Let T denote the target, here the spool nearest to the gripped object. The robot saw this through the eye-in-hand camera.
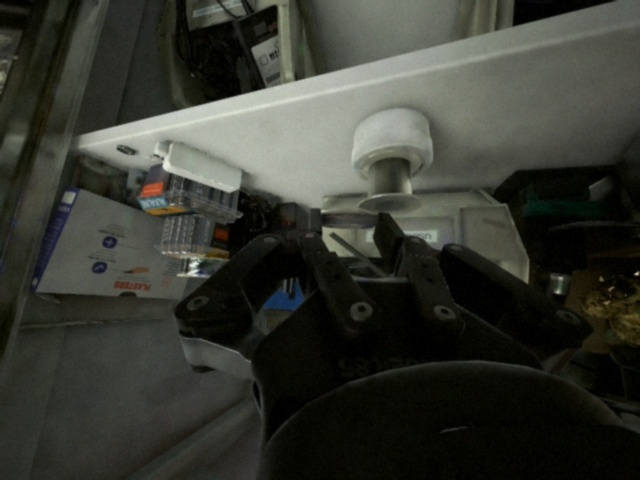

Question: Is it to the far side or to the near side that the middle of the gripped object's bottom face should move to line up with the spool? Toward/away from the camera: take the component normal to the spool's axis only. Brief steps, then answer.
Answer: Leading end at (348, 210), spool at (389, 206)
Gap along the axis ≈ 5.6 mm
Pushed straight on, it lands at (348, 203)
Its miss has a component of 4.0 px to the near side
Scale that way ≈ 0.47 px/mm
Offset = 4.0 / 0.47 = 8.5 mm
Answer: far side

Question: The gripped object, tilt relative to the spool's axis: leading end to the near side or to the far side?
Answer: near side
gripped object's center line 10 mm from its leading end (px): (347, 225)
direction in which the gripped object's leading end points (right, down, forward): [0.03, -1.00, 0.04]
